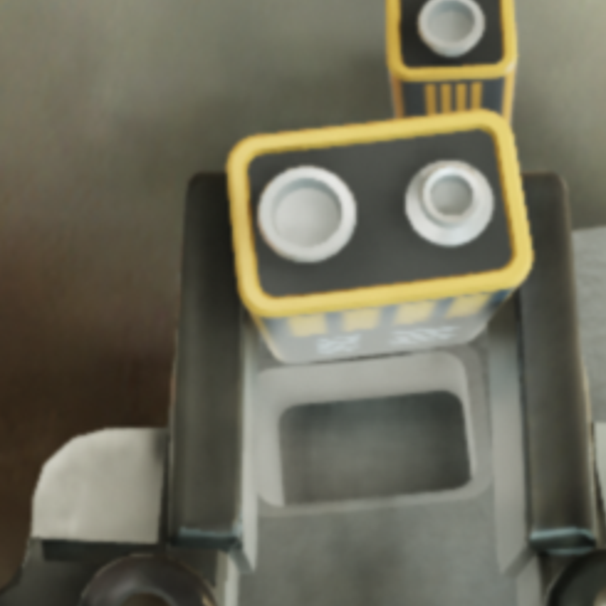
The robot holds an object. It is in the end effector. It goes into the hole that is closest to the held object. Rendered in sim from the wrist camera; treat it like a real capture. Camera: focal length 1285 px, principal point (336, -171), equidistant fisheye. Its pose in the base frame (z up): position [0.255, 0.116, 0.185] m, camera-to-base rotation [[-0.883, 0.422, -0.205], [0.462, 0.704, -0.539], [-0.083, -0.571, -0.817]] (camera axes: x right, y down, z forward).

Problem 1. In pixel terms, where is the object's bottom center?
(370, 287)
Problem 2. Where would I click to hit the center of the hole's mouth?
(361, 429)
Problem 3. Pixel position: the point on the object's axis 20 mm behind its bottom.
(373, 259)
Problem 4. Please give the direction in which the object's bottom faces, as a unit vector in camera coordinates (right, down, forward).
[0.01, 0.49, 0.87]
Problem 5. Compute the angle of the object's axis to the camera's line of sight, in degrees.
9
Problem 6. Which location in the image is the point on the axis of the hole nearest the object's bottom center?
(356, 420)
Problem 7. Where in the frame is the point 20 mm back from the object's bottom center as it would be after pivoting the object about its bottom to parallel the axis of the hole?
(359, 241)
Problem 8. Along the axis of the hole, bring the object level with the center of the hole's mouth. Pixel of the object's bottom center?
(373, 302)
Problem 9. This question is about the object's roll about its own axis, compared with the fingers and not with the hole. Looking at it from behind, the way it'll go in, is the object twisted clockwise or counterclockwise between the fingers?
counterclockwise
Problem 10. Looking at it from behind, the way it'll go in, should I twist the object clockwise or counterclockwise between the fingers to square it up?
clockwise
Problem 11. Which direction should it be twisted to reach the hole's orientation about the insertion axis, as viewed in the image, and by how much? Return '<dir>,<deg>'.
clockwise,2
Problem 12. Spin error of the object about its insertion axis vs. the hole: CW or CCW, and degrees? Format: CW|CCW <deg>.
CCW 2
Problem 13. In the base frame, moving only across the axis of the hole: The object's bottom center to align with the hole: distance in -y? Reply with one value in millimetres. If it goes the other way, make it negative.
-13.9
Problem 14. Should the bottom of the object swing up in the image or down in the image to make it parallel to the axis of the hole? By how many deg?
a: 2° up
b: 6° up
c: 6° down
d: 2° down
c
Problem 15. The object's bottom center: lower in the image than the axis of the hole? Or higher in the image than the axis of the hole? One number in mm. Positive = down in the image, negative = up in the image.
-16.5
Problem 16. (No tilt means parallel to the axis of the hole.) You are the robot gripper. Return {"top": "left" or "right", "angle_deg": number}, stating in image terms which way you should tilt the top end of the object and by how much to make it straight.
{"top": "left", "angle_deg": 4}
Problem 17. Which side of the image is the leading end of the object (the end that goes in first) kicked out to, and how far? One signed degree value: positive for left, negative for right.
4°
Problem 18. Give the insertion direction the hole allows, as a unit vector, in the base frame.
[0.00, 0.00, -1.00]
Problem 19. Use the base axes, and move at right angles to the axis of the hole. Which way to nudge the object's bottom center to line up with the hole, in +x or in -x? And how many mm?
9.2 mm +x
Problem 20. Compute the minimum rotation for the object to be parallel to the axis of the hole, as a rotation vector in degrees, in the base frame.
[7, 1, 0]
